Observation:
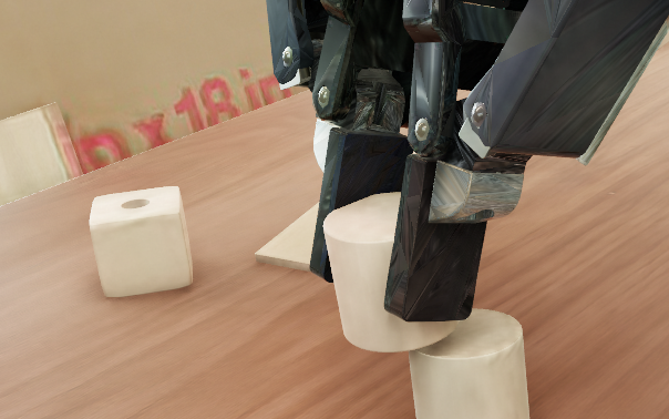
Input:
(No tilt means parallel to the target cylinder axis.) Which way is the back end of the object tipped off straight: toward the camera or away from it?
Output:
The back end is tipped toward the camera.
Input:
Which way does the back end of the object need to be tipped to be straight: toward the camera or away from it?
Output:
The back end needs to be tipped away from the camera.
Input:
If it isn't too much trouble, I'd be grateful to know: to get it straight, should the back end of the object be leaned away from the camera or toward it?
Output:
Away
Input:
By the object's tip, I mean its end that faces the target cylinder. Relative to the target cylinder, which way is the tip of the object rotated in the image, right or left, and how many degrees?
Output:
Right, 3 degrees
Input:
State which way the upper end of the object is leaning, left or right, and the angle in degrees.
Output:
Left, 3 degrees
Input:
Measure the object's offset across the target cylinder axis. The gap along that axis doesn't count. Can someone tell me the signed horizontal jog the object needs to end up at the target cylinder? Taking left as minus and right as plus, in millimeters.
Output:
+15.2 mm
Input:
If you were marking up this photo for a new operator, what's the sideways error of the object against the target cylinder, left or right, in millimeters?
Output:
Left, 15.2 mm
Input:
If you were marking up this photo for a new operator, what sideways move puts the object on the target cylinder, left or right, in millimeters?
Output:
Right, 15.2 mm
